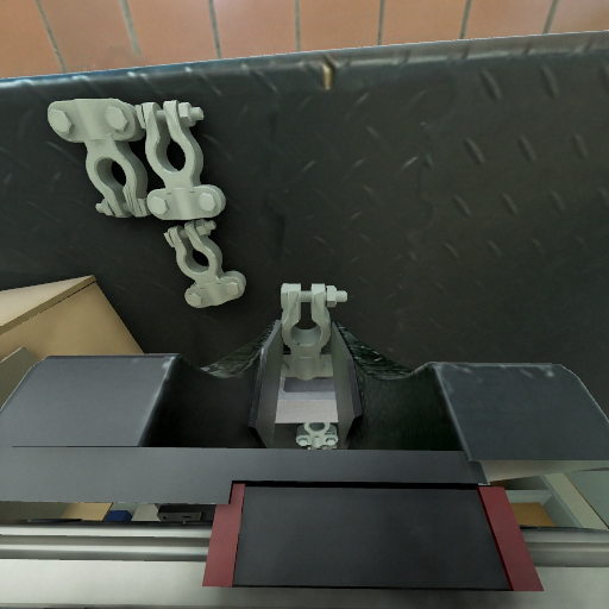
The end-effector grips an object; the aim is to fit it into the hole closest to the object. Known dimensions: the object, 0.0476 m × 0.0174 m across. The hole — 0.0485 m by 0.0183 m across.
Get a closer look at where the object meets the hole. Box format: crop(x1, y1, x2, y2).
crop(220, 250, 400, 430)
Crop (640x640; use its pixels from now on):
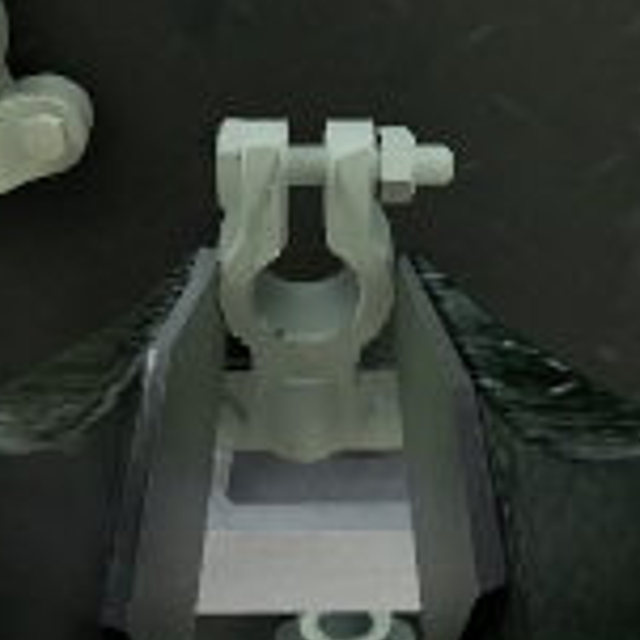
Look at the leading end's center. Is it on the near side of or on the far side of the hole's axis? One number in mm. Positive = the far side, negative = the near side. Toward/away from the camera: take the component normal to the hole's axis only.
-1.0
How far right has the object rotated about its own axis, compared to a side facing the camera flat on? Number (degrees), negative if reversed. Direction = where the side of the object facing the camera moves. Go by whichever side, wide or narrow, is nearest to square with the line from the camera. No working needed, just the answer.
1
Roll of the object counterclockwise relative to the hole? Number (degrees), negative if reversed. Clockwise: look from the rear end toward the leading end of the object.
1
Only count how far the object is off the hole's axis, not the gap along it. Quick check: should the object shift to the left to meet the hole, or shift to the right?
It should shift to the right.
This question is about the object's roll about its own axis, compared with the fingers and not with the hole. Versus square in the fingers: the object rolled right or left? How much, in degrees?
1° right
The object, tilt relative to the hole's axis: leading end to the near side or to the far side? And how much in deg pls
13° to the near side
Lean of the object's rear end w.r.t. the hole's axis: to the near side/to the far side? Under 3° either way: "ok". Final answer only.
far side
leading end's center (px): (304, 427)
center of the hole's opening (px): (344, 458)
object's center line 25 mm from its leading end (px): (305, 322)
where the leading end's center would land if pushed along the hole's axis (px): (304, 462)
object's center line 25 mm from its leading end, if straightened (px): (302, 348)
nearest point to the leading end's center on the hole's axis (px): (345, 423)
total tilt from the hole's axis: 13°
